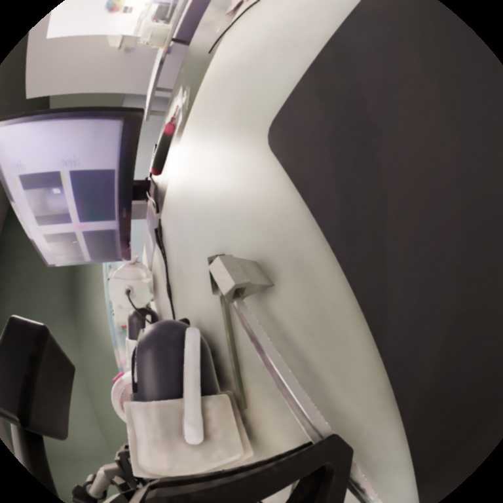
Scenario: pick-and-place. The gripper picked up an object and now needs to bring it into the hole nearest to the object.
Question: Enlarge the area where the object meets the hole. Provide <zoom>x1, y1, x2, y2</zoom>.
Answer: <zoom>170, 240, 270, 340</zoom>
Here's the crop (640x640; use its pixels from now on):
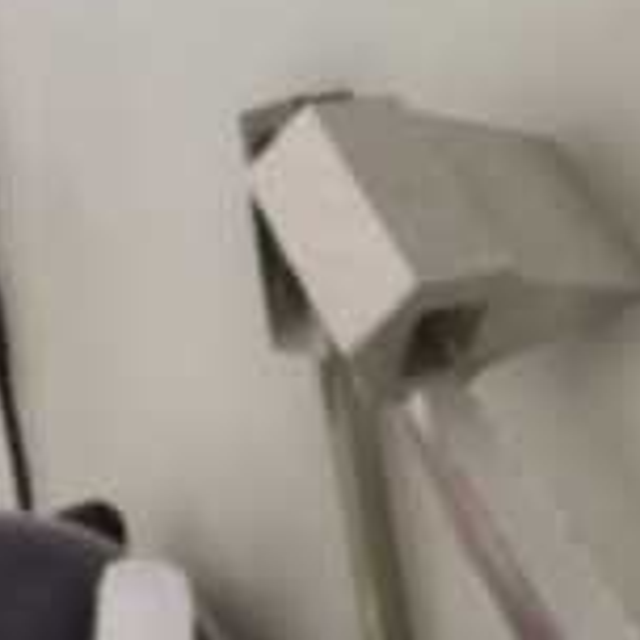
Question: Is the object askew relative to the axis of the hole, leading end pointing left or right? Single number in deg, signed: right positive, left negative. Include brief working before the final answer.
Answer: Leading end at (431, 401)
20 mm back along its center line: (529, 569)
If it were straight, that would be at (534, 568)
The difference has a component of 4.8 px left
At about 11.44 px/mm, that's 4.8 / 11.44 = 0.4 mm
Its tail end leans asin(0.4 / 20) = 1° that way, so its leading end points right
Final answer: 1
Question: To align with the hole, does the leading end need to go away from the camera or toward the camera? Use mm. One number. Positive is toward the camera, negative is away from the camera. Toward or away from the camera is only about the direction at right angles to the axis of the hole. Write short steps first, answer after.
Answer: Leading end at (431, 401), hole at (442, 340)
Gap along the axis ≈ 0.9 mm
Pushed straight in, it lands at (427, 393)
Its miss has a component of 37.7 px away from the camera
Scale that way ≈ 5.51 px/mm
Offset = 37.7 / 5.51 = 6.8 mm
Final answer: 6.8
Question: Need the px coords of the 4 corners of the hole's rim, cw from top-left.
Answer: (419, 312), (491, 299), (463, 365), (394, 380)
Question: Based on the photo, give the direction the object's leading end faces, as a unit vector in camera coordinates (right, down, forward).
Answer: [-0.46, -0.61, 0.64]
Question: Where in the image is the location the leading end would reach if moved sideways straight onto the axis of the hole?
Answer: (447, 347)
